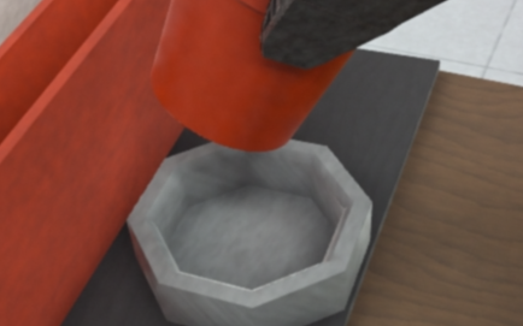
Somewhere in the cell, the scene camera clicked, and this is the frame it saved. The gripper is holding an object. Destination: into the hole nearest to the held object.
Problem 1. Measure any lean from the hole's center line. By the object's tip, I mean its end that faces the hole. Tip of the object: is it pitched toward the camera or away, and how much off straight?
Toward, 5°
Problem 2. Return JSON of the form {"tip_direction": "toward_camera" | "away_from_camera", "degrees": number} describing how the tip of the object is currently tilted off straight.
{"tip_direction": "toward_camera", "degrees": 5}
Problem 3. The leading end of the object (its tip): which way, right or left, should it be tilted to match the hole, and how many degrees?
Right, 28°
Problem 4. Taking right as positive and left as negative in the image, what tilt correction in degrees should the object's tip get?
28°
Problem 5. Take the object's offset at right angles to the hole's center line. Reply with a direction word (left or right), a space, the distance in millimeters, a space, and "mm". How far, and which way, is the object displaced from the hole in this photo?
left 3.0 mm
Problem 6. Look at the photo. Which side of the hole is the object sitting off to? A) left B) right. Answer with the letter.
A
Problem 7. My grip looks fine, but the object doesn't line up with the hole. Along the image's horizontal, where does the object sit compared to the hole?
To the left of it.
